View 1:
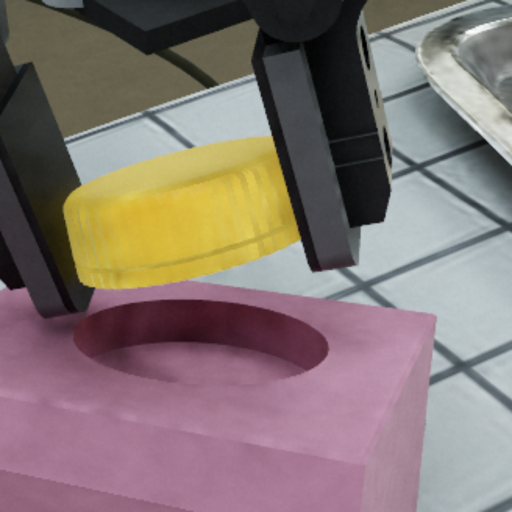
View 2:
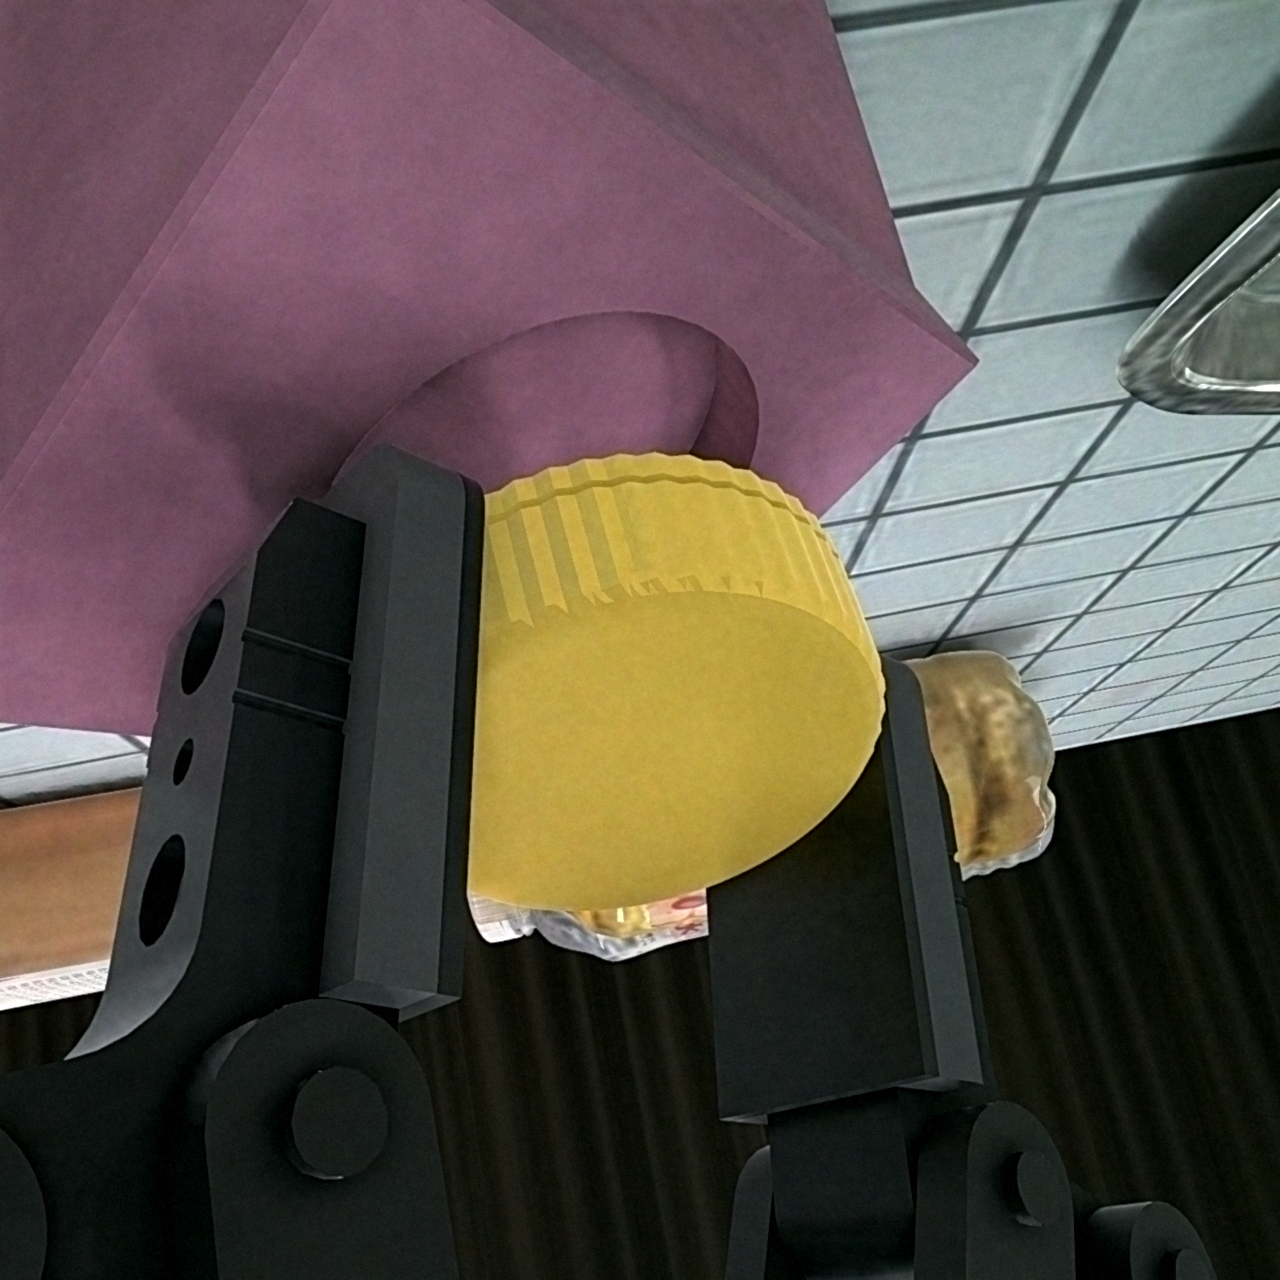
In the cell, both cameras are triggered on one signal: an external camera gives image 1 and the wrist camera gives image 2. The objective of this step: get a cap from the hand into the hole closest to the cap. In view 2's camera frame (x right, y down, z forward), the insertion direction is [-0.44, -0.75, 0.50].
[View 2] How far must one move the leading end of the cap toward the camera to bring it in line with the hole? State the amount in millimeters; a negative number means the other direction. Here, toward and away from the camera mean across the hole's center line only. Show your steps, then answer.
View 2: leading end at [609, 645], hole at [547, 508]
View 1: leading end at [197, 248], hole at [199, 337]
Let g be the gap along the axis, d the offset away from view 2's camera, and s the offset to the right in view 2
s ≈ -1.1 mm
In view 2 it looks 12.2 mm out along the axis: 0.8 g + 0.6 d = 12.2
In view 1 it looks 14.5 mm out along the axis: 0.94 g - 0.24 d + 0.23 s = 14.5
Solving: g = 15.6 mm, d = -0.4 mm
Answer: -0.4

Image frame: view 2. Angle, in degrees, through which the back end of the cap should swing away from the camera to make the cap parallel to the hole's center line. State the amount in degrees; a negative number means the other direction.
13

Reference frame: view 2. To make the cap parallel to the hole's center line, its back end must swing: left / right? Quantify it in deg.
10 degrees right

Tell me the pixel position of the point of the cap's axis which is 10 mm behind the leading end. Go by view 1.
[182, 189]

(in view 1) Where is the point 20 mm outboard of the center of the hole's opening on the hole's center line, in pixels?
[205, 221]

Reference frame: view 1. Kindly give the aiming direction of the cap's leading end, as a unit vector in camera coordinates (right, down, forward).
[0.26, 0.94, 0.23]

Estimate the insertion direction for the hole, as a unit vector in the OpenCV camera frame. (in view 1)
[-0.01, 0.95, 0.32]

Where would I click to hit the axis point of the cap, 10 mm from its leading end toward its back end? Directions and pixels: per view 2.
[634, 738]

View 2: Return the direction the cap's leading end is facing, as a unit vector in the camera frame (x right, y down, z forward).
[-0.21, -0.71, 0.67]

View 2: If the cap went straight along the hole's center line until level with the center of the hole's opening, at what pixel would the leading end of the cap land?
[534, 512]

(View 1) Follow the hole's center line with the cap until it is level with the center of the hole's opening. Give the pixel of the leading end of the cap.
[192, 338]
